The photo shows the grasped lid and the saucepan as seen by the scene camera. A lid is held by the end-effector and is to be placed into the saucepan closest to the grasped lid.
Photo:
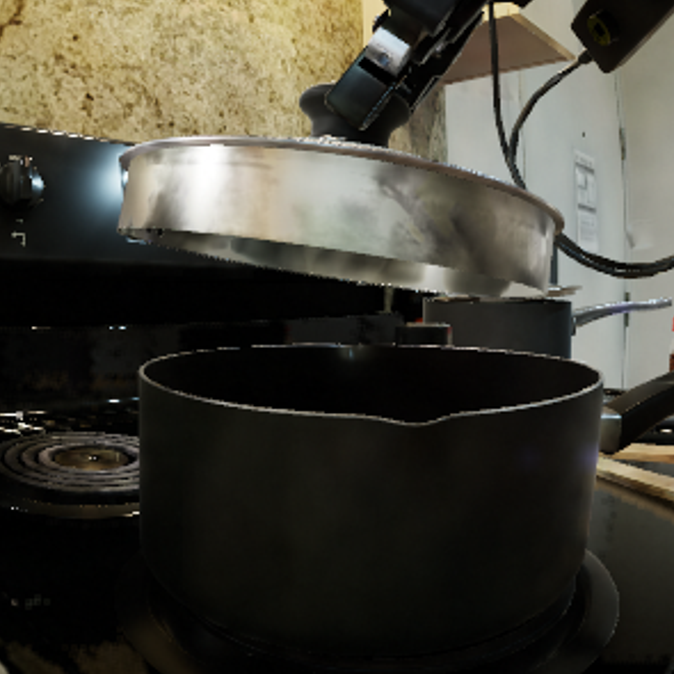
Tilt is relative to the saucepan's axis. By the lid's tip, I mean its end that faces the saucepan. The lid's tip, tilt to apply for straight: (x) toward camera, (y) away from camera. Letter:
y
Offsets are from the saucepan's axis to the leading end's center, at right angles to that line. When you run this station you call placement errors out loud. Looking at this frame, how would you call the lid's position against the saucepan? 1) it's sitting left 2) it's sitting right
1
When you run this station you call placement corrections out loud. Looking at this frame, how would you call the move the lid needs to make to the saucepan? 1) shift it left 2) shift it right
2
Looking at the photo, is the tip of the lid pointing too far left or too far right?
It's pointing too far left.
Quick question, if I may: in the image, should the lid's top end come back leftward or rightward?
It should come back 8° leftward.
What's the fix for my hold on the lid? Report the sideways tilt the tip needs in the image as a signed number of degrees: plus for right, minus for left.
8°
